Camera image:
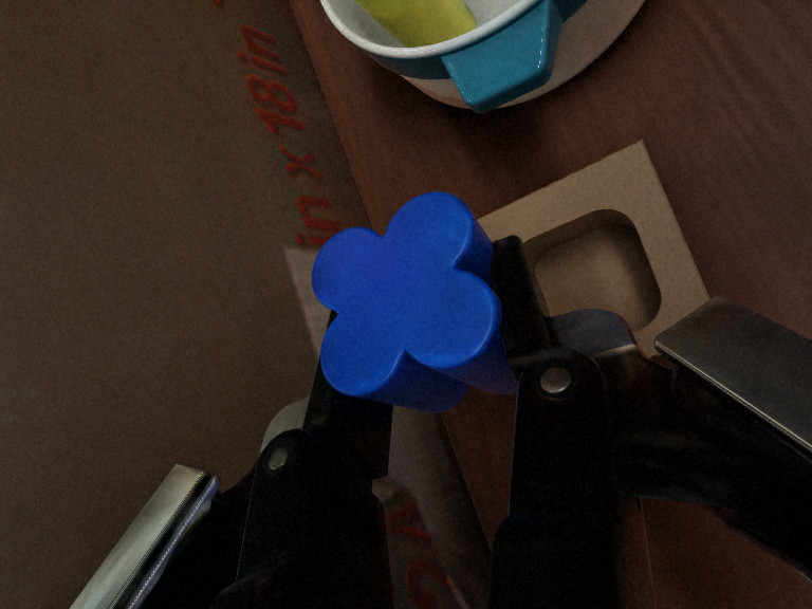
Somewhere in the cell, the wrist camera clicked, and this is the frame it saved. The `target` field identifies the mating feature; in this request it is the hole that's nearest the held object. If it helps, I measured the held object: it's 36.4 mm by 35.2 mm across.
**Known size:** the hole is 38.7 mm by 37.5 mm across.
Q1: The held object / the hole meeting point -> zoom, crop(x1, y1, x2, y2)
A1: crop(220, 139, 690, 609)
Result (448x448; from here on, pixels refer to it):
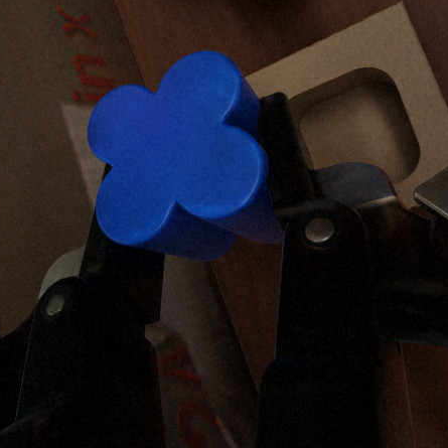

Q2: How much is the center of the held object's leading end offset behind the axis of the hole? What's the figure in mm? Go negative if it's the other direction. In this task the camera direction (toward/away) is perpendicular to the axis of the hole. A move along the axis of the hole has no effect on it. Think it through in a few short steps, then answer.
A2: Leading end at [229, 188], hole at [343, 136]
Gap along the axis ≈ 36.0 mm
Pushed straight in, it lands at [276, 187]
Its miss has a component of 60.4 px away from the viewer
Scale that way ≈ 3.03 px/mm
Offset = 60.4 / 3.03 = 19.9 mm
Answer: 19.9

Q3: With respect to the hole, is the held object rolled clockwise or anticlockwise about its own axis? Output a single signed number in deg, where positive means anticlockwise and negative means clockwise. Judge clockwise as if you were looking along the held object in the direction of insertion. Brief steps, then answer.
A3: Across its leading end, its midline runs from [171, 208] to [293, 167]
Matched to the hole, that would run from [171, 206] to [294, 169]
So it's rolled about 1° anticlockwise
Answer: 1

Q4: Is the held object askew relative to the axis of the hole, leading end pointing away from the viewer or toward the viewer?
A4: away

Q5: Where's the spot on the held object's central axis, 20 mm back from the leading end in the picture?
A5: [202, 170]

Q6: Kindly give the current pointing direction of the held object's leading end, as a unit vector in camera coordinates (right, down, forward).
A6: [0.43, 0.28, 0.86]
